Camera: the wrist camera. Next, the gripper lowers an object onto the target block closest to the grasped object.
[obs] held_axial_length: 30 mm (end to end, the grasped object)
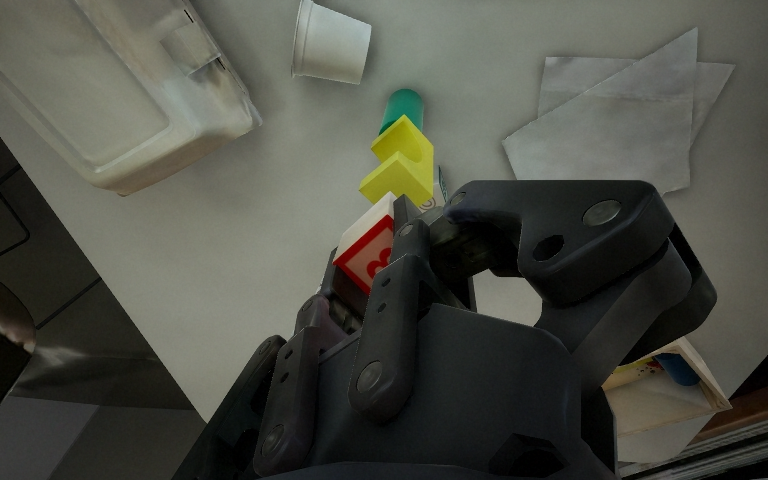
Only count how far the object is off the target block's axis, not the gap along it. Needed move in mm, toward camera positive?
-2.0 mm
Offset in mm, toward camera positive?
2.0 mm
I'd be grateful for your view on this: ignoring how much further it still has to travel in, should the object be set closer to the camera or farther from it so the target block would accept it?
farther
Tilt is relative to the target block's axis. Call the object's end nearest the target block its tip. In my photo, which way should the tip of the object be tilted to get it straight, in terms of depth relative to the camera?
Toward the camera
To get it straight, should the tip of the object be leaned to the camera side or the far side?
Lean it 16° to the camera side.
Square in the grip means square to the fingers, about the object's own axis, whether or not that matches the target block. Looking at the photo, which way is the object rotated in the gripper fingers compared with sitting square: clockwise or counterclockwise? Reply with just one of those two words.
counterclockwise
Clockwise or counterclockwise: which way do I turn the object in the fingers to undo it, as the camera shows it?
clockwise
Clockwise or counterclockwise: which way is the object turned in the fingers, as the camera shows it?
counterclockwise
